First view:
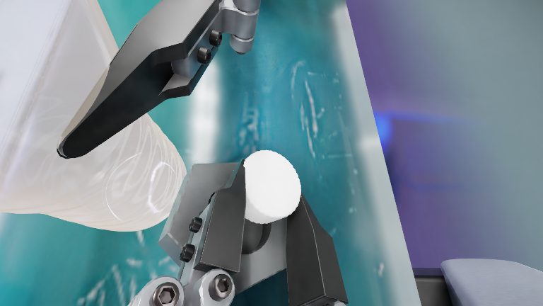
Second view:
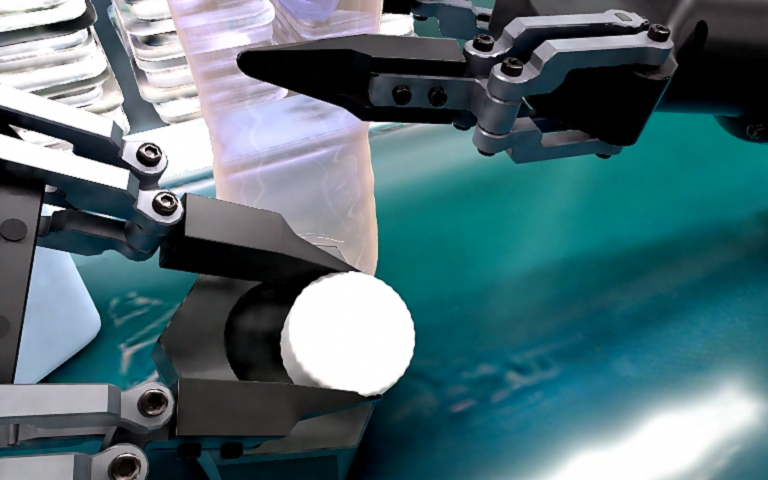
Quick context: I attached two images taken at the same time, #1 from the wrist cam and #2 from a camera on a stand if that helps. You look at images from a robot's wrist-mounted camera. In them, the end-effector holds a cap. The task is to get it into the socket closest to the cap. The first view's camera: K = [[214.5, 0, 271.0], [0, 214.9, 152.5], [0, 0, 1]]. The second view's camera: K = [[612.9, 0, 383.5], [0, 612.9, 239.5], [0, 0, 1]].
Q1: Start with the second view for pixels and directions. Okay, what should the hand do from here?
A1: Swing the cap's back end 8° right, pivoting on its leading end. Move the cap 13.9 mm left and 2.5 mm up in the image. Then push it straight in.
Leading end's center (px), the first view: (259,190)
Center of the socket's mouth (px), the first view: (241,215)
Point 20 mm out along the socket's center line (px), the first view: (262,200)
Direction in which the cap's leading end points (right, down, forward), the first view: [-0.55, 0.42, 0.72]
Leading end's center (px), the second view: (341,345)
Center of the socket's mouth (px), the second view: (289,339)
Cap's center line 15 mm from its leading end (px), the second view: (354,330)
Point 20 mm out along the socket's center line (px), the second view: (310,319)
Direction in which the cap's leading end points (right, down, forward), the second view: [-0.29, 0.44, 0.85]
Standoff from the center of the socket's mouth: 8.4 mm
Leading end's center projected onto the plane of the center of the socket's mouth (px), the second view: (331,353)
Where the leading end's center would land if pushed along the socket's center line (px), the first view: (251,196)
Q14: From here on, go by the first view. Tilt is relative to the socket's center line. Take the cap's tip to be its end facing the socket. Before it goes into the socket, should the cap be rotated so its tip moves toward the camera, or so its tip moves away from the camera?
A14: It should be rotated so its tip moves toward the camera.
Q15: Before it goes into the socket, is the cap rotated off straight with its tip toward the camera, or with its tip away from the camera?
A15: It's rotated with its tip away from the camera.
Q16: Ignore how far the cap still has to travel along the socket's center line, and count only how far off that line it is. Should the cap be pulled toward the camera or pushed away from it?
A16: pulled
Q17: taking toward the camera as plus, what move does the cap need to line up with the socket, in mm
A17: +13.1 mm
